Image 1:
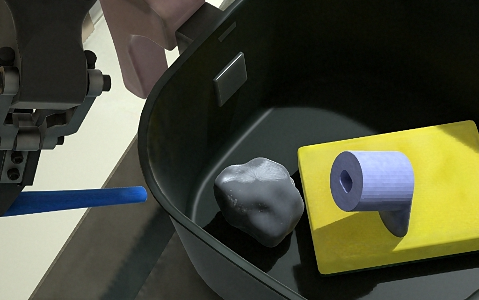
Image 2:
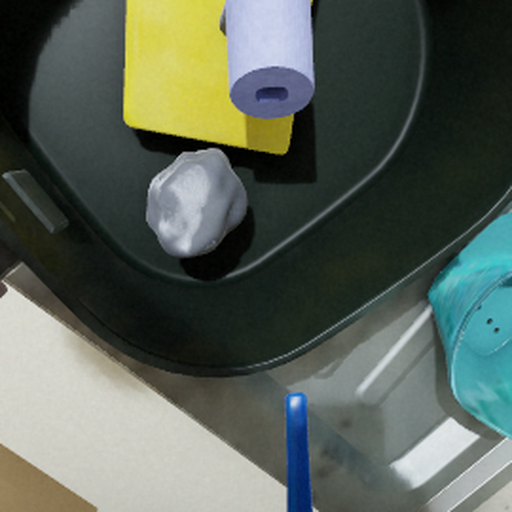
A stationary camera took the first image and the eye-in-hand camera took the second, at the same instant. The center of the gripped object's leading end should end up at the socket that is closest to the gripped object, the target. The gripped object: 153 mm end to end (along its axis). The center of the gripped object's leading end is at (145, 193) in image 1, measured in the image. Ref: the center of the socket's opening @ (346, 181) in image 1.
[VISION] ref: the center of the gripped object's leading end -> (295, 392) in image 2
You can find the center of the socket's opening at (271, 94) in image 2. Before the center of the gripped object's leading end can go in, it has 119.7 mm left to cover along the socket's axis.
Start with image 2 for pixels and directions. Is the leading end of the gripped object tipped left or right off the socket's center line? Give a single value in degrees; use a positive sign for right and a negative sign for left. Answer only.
0
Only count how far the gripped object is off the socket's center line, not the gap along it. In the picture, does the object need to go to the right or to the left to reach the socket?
It needs to go to the left.
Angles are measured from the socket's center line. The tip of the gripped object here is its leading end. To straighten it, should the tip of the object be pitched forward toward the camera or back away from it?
The tip should be pitched back away from the camera.
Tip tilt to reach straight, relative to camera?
5° away from the camera.
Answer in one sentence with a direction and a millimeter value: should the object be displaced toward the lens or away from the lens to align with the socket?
It should be displaced 3.6 mm toward the lens.
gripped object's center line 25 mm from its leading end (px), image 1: (96, 197)
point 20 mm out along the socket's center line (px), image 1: (315, 181)
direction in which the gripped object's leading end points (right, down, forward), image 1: [0.92, -0.05, 0.40]
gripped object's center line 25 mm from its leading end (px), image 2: (297, 452)
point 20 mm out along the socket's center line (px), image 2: (274, 145)
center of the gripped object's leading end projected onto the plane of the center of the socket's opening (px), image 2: (282, 99)
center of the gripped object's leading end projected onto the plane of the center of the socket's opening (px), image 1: (346, 191)
